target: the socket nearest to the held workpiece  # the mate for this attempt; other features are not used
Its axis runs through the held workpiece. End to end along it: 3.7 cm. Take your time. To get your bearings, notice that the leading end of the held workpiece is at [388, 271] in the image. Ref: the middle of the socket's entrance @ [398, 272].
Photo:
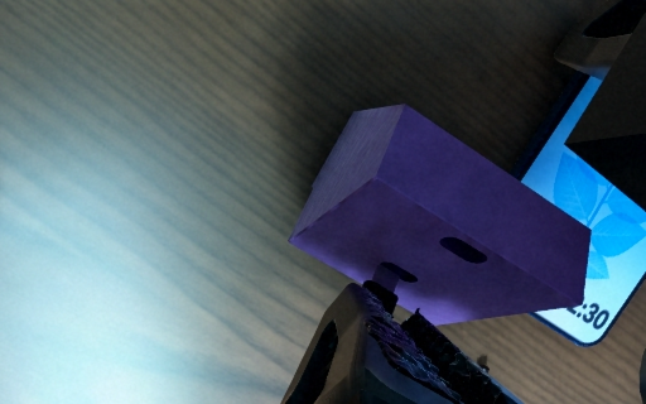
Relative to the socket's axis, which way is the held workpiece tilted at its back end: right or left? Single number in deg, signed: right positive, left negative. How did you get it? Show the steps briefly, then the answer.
Leading end at [388, 271]
10 mm back along its center line: [377, 299]
If it were straight, that would be at [378, 299]
The difference has a component of 1.2 px left
At about 3.32 px/mm, that's 1.2 / 3.32 = 0.4 mm
Its back end leans asin(0.4 / 10) = 2° that way, so its leading end points right
=> -2
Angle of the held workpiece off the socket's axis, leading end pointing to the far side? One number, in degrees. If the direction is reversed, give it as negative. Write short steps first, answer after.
Leading end at [388, 271]
10 mm back along its center line: [377, 299]
If it were straight, that would be at [378, 299]
The difference has a component of 0.0 px to the near side
At about 1.08 px/mm, that's 0.0 / 1.08 = 0.0 mm
Its back end leans asin(0.0 / 10) = 0° that way
=> 0
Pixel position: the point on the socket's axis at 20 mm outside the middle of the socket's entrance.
[378, 332]
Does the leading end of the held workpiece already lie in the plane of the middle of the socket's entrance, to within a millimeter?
Yes
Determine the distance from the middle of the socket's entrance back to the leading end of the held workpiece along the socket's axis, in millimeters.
0.6
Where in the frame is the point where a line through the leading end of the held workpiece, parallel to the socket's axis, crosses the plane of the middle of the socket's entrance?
[389, 269]
